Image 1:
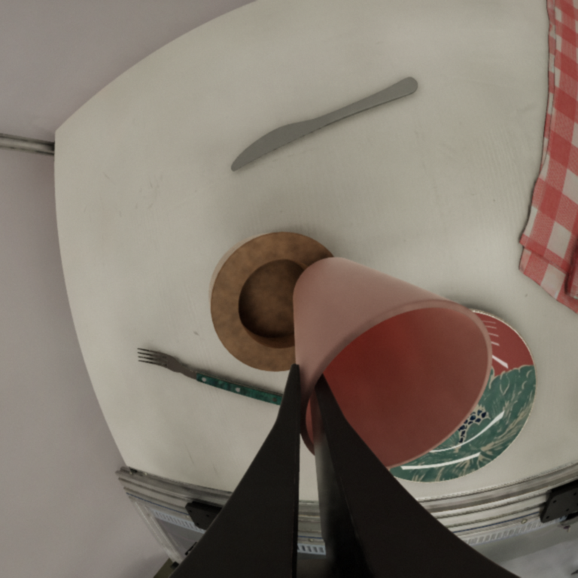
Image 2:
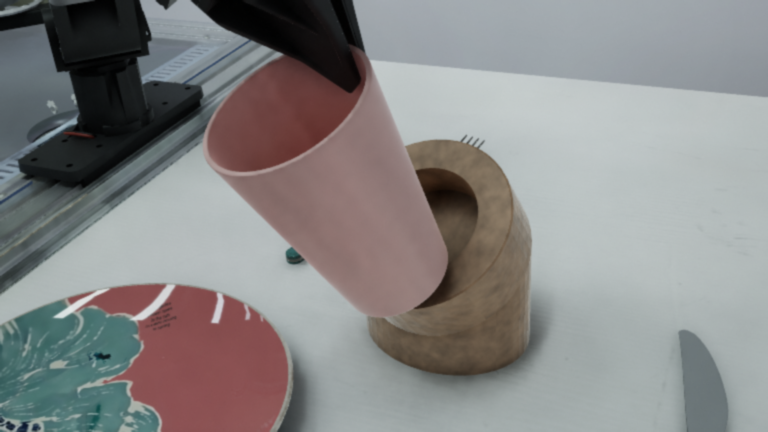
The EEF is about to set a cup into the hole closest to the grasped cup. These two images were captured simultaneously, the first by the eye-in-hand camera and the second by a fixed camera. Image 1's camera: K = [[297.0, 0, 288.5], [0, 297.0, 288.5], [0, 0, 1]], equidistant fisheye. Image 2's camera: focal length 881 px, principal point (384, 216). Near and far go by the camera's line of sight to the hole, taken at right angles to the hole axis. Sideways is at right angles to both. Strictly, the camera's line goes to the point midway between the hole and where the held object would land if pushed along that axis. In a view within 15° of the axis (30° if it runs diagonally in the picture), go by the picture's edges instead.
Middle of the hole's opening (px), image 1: (283, 305)
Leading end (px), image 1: (332, 295)
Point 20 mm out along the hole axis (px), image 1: (292, 311)
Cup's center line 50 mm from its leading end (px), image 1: (352, 323)
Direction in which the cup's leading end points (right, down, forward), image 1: [-0.11, -0.32, 0.94]
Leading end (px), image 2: (397, 273)
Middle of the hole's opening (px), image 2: (420, 220)
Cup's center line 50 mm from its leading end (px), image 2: (357, 214)
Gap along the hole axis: 7.5 mm
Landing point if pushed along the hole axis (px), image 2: (402, 278)
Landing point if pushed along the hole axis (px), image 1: (328, 293)
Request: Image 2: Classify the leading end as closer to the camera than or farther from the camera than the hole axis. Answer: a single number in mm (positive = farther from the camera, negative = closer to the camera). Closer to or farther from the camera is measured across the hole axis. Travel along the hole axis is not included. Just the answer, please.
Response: -22.9
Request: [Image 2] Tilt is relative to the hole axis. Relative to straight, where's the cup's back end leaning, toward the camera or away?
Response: It's leaning away from the camera.
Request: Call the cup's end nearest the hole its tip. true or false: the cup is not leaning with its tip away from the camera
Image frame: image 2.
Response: true
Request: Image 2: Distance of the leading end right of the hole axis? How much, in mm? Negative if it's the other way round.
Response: -28.7
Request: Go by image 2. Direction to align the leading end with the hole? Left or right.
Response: Right
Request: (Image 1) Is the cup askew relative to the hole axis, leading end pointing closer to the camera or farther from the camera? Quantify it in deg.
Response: Farther, 5°
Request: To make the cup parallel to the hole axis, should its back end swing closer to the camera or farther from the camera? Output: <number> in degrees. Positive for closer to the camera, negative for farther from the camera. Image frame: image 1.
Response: -5
